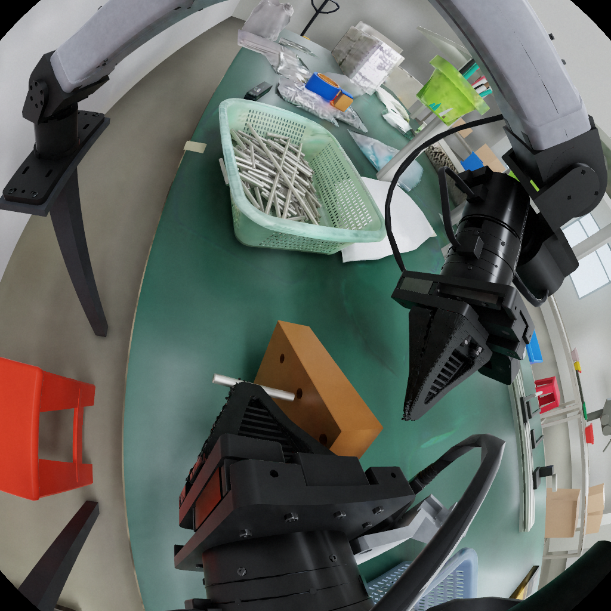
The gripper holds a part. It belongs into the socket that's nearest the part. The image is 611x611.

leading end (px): (292, 397)
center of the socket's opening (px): (299, 393)
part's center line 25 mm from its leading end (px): (258, 389)
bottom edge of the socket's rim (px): (299, 399)
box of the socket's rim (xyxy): [296, 387, 302, 399]
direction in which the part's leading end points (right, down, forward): [0.84, 0.33, 0.43]
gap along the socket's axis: 3.7 mm
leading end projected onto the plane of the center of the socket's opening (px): (297, 397)
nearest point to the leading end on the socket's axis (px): (294, 393)
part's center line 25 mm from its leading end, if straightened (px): (257, 394)
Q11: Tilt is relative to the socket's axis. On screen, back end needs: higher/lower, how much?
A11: Lower, 8°
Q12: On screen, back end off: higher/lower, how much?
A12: Higher, 8°
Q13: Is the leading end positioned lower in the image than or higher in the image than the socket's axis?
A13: lower
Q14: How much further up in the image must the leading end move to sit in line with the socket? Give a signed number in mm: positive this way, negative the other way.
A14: 2.8
